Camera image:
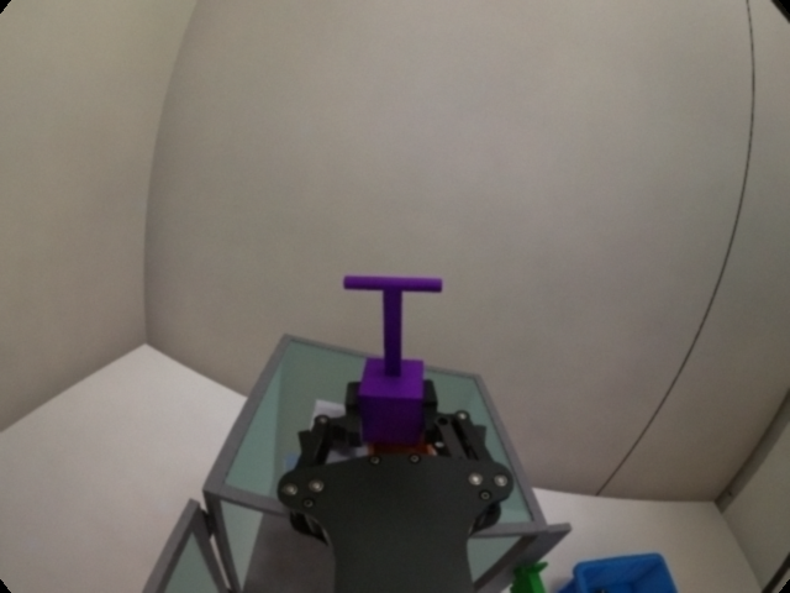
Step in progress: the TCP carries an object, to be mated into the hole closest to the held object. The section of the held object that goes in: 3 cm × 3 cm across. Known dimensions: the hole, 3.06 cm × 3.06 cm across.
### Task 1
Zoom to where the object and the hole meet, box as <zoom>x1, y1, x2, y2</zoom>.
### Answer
<zoom>280, 230, 580, 530</zoom>
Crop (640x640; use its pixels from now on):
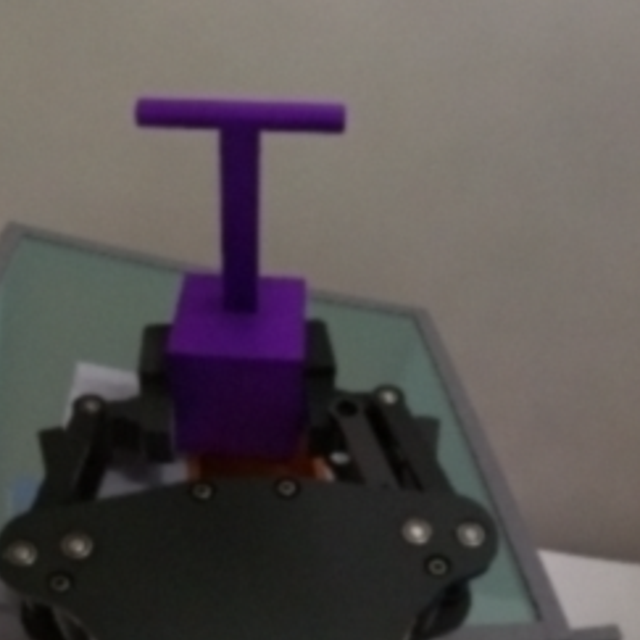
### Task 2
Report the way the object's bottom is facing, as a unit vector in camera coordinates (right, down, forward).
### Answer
[0.00, 0.90, 0.43]
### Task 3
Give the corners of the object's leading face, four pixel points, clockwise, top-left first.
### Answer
(191, 370), (299, 376), (297, 459), (174, 451)
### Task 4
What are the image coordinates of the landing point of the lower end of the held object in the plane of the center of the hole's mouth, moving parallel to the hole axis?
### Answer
(234, 430)
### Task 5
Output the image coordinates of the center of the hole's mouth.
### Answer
(257, 453)
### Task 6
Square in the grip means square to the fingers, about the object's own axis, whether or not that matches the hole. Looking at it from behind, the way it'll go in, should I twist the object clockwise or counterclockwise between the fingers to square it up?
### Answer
counterclockwise
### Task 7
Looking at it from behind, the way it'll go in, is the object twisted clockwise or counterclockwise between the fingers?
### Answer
clockwise
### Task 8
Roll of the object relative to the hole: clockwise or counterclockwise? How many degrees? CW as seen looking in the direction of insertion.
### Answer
clockwise, 7°
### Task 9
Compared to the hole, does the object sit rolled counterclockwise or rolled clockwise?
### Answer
clockwise
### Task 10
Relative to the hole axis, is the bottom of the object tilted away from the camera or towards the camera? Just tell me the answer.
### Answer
away
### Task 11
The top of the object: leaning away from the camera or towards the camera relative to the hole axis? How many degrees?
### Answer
towards, 10°
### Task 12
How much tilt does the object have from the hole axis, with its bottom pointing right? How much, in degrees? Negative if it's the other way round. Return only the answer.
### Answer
+13
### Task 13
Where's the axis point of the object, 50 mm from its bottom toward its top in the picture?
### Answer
(239, 255)
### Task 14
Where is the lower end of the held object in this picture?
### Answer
(240, 412)
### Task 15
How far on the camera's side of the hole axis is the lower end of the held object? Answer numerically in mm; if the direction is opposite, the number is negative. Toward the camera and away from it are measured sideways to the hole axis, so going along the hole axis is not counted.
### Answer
-5.4
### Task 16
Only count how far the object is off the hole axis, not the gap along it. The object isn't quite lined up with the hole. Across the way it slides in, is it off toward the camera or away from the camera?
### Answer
away
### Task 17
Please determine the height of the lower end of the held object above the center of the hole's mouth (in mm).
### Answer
6.8 mm
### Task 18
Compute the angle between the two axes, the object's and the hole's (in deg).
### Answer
16°
